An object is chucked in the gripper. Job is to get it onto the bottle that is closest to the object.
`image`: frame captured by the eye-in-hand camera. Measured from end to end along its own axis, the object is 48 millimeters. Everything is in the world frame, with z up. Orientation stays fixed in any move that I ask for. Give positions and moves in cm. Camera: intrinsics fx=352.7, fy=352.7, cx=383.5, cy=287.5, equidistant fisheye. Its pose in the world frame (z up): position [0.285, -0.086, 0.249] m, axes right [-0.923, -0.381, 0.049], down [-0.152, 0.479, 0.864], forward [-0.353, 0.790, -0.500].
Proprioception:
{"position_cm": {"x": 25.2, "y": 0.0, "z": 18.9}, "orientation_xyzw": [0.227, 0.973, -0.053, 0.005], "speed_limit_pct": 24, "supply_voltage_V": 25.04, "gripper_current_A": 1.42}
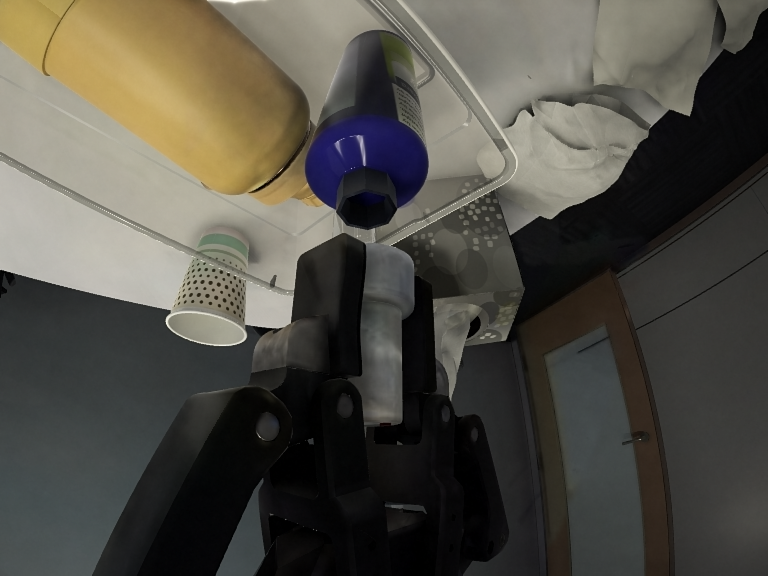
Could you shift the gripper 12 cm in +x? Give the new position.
{"x": 37.2, "y": 0.0, "z": 18.9}

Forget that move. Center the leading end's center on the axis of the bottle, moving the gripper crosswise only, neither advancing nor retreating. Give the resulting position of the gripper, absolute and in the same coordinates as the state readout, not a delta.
{"x": 25.0, "y": 0.5, "z": 18.9}
